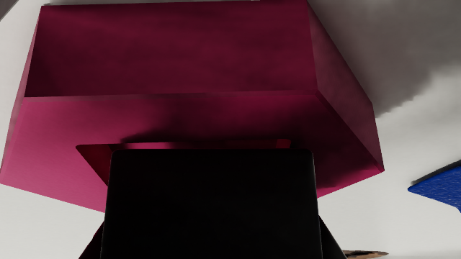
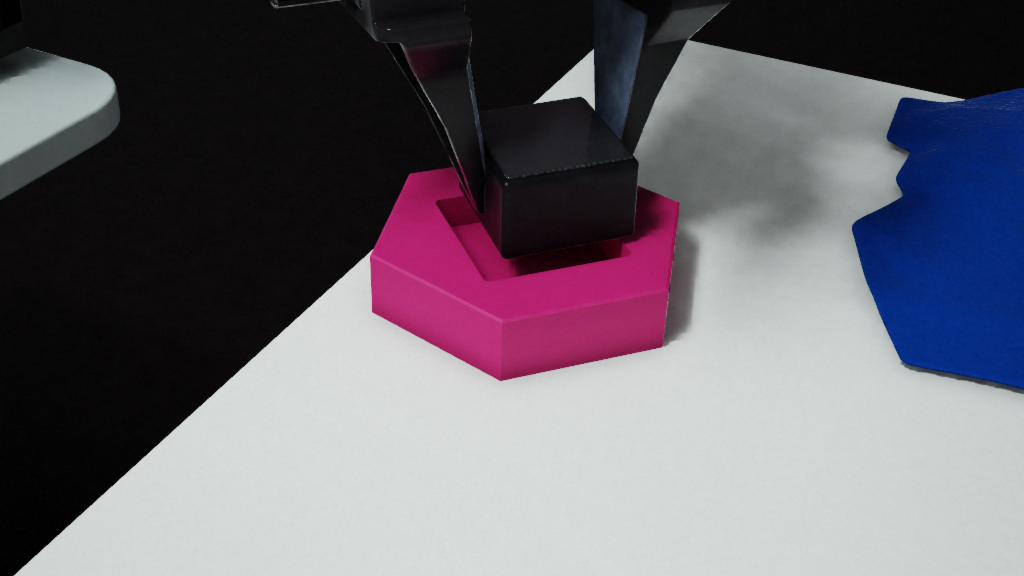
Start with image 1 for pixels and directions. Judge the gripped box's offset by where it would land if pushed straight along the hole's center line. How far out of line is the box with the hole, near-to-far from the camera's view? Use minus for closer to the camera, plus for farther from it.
-5.2 mm
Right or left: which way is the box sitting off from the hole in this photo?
right
